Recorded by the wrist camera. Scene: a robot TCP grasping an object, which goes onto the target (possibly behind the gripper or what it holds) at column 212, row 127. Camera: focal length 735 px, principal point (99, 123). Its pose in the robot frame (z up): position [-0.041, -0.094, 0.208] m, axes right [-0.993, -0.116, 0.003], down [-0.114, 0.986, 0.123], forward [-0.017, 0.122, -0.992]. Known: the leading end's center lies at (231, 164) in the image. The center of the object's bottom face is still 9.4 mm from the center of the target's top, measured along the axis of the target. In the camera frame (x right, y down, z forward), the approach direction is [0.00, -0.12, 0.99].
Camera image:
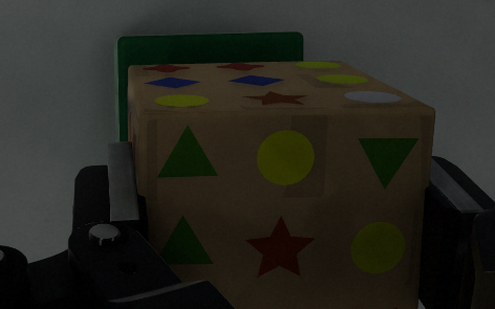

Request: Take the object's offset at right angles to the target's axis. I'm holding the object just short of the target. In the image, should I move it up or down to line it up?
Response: up
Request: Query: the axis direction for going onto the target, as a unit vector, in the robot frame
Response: [0.00, 0.00, -1.00]
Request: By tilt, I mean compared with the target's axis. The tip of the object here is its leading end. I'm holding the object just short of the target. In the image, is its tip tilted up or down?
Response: Up
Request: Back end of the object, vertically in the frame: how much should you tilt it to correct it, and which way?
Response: 7.0°, up
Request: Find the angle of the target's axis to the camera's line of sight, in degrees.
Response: 11.5°
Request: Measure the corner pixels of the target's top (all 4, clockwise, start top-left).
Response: (117, 36), (305, 31), (303, 215), (121, 220)
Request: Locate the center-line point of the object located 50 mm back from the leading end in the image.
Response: (277, 241)
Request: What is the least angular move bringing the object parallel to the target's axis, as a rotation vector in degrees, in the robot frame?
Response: [7, 1, 0]
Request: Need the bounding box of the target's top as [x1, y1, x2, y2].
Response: [117, 31, 305, 220]
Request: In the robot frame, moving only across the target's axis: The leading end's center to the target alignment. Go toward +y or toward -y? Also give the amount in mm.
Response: -y, 8.0 mm
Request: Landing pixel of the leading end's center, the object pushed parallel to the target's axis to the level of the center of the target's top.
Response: (225, 158)
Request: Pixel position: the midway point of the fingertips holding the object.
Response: (247, 176)
